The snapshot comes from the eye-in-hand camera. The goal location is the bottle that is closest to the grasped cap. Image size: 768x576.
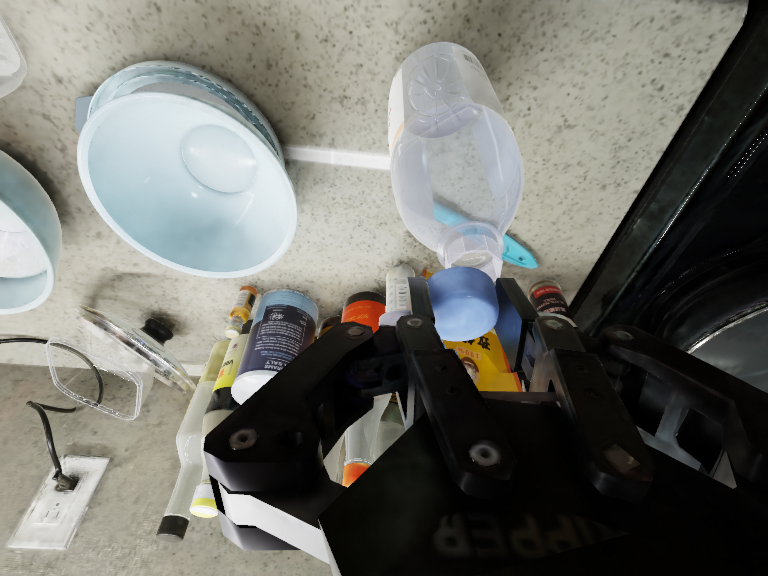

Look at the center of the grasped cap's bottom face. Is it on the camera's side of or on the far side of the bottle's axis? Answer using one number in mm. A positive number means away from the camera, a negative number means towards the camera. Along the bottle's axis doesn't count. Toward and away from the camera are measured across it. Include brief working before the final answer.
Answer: Leading end at [456, 293], bottle at [474, 270]
Gap along the axis ≈ 17.9 mm
Pushed straight on, it lands at [452, 265]
Its miss has a component of 9.0 px towards the camera
Scale that way ≈ 1.59 px/mm
Offset = 9.0 / 1.59 = 5.7 mm
=> -5.7
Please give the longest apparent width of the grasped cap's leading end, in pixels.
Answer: 76
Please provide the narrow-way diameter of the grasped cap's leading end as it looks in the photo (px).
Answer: 51
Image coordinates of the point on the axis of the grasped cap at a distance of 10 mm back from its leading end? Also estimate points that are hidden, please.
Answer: [459, 310]
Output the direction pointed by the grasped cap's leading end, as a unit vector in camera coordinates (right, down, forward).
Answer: [0.01, -0.72, 0.70]
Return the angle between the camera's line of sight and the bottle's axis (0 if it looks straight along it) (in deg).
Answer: 43
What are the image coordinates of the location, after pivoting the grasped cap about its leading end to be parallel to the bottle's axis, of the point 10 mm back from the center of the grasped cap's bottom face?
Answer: [459, 310]
